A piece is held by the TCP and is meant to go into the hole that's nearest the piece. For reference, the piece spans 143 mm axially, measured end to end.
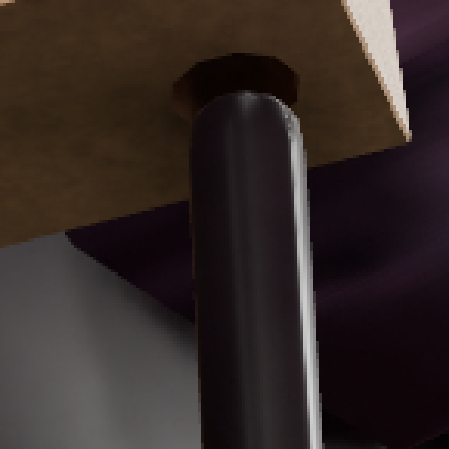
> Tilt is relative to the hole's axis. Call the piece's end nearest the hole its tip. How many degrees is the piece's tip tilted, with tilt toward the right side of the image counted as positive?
3.8°
